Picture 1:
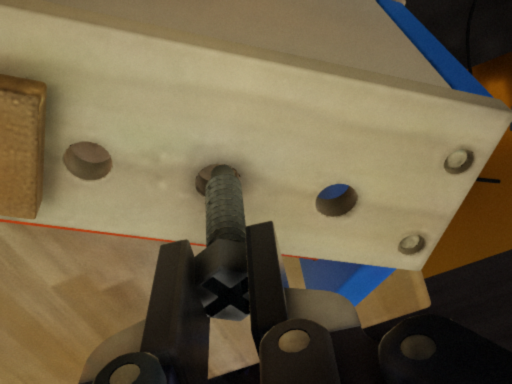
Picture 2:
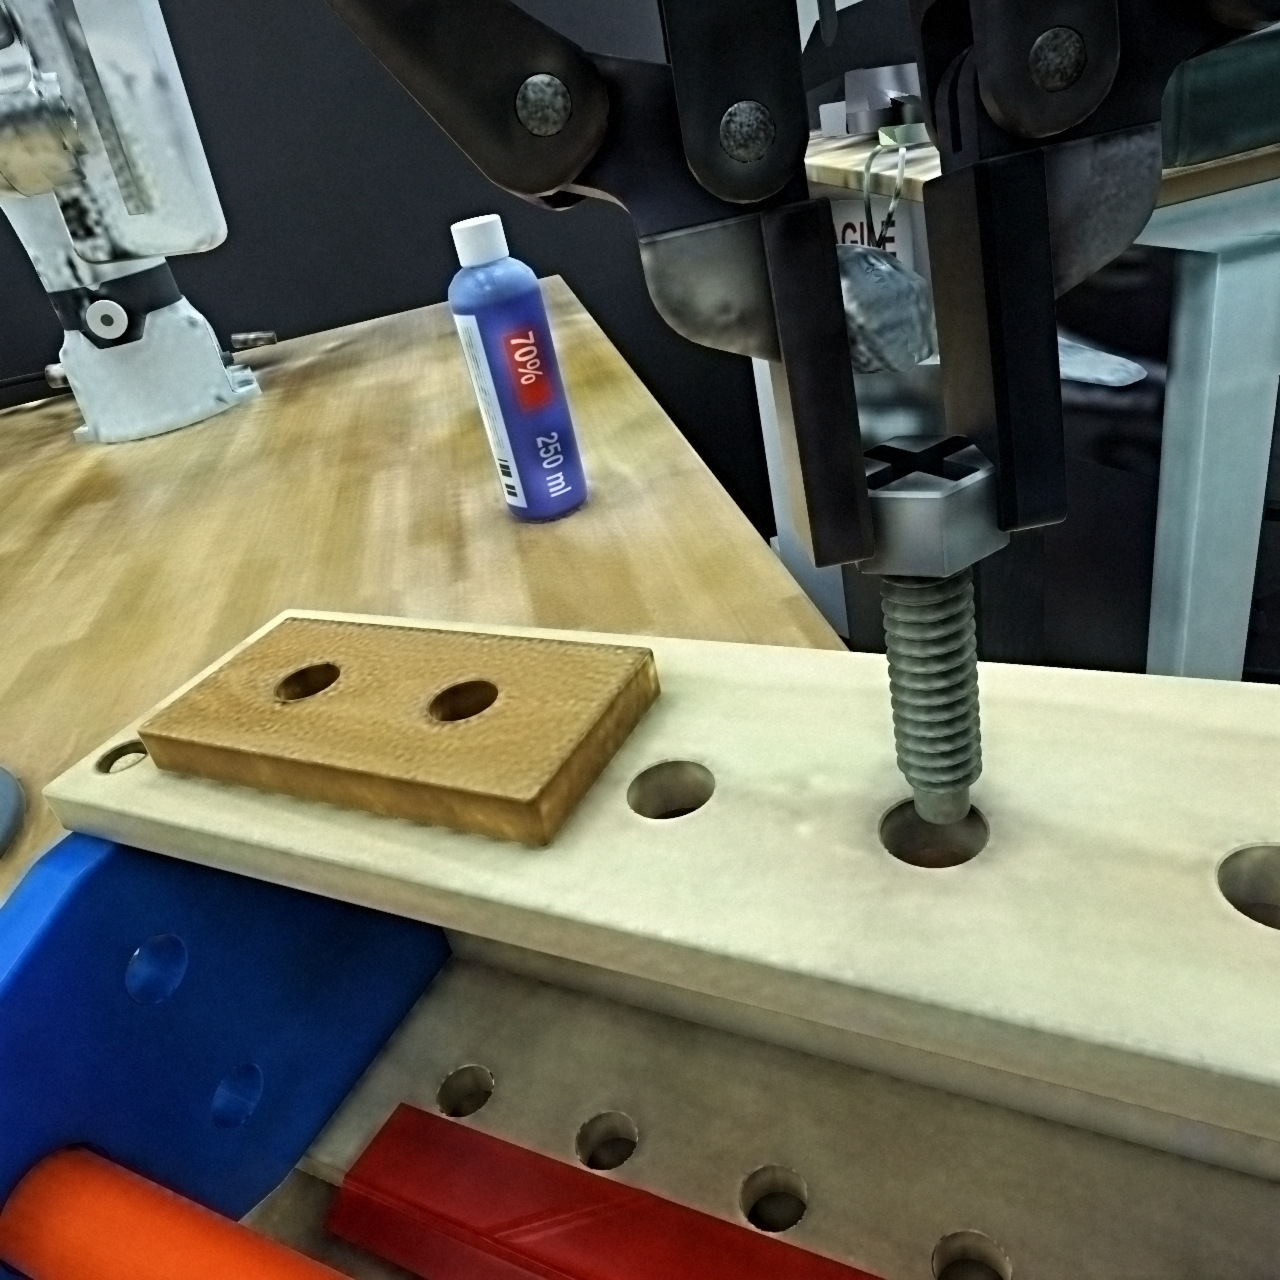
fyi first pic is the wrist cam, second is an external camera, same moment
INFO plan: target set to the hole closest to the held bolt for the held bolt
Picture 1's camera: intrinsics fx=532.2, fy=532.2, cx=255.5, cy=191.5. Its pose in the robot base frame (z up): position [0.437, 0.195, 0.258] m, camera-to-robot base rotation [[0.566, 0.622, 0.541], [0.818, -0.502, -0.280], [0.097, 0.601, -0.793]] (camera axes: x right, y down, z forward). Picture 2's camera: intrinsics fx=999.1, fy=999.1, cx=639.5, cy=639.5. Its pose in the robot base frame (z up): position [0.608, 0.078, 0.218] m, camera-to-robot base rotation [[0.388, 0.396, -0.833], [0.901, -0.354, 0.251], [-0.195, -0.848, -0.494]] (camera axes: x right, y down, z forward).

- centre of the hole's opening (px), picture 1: (218, 182)
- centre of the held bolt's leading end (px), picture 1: (222, 173)
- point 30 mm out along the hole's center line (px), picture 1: (222, 247)
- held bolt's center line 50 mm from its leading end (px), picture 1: (230, 292)
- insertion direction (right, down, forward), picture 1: [-0.10, -0.60, 0.79]
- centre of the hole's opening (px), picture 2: (932, 829)
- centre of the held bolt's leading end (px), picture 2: (942, 808)
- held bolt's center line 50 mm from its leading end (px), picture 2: (917, 471)
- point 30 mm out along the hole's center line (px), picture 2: (920, 642)
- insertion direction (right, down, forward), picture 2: [0.20, 0.85, 0.49]
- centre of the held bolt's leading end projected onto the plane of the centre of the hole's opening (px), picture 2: (942, 810)
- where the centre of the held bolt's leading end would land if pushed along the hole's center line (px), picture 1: (222, 172)

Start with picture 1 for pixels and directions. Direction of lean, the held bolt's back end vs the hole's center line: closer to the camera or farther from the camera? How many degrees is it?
closer, 1°

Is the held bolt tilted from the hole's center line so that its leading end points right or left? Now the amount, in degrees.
right, 1°

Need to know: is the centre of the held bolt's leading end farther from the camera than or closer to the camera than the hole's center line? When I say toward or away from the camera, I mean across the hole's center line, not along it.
closer
